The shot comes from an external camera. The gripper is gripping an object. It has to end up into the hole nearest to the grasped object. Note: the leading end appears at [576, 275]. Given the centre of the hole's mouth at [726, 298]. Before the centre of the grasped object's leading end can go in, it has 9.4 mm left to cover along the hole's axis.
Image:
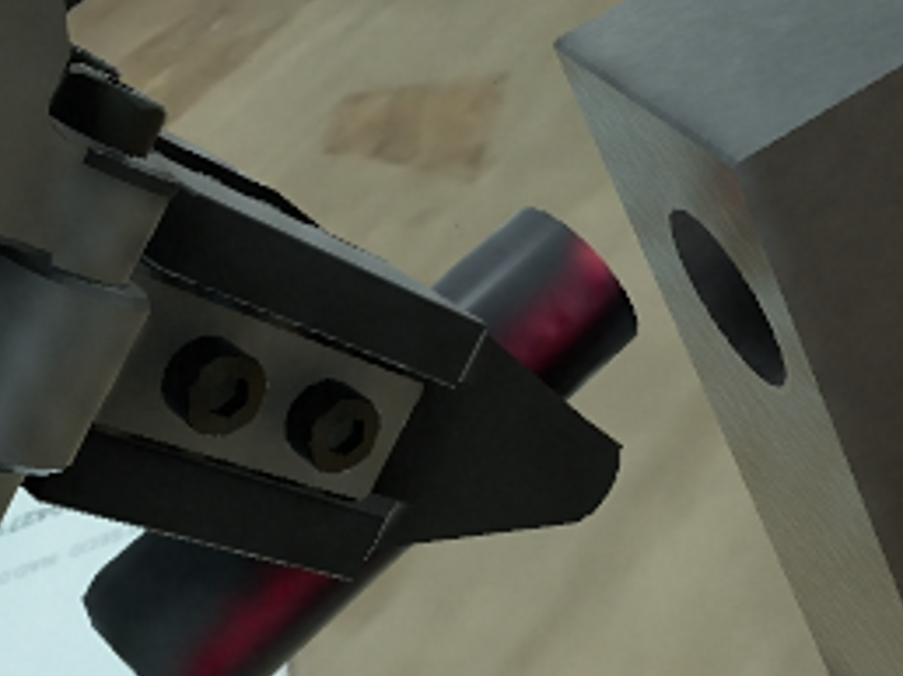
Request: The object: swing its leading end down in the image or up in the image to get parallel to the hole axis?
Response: down
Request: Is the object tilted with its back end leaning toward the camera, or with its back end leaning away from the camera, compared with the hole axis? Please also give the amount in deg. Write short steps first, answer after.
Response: If it were straight, the object would be seen about 80° from end-on
It's seen about 70° from end-on
Its back end leans 80 - 70 = 10° toward the camera, so its leading end points away from the camera
=> toward, 10°
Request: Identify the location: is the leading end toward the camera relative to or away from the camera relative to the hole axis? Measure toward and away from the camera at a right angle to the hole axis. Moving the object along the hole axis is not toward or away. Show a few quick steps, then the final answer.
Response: Leading end at [576, 275], hole at [726, 298]
Gap along the axis ≈ 9.4 mm
Pushed straight in, it lands at [664, 222]
Its miss has a component of 13.6 px away from the camera
Scale that way ≈ 2.62 px/mm
Offset = 13.6 / 2.62 = 5.2 mm
=> away
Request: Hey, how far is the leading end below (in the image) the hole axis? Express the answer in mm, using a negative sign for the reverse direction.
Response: -8.6
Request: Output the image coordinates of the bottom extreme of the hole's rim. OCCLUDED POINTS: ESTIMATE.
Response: [780, 387]
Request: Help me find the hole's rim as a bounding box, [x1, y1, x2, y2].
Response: [669, 208, 785, 387]
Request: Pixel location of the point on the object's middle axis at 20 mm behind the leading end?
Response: [409, 424]
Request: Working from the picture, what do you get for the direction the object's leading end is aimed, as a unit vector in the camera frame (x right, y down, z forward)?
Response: [0.67, -0.63, 0.40]
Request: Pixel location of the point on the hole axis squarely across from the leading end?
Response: [636, 354]
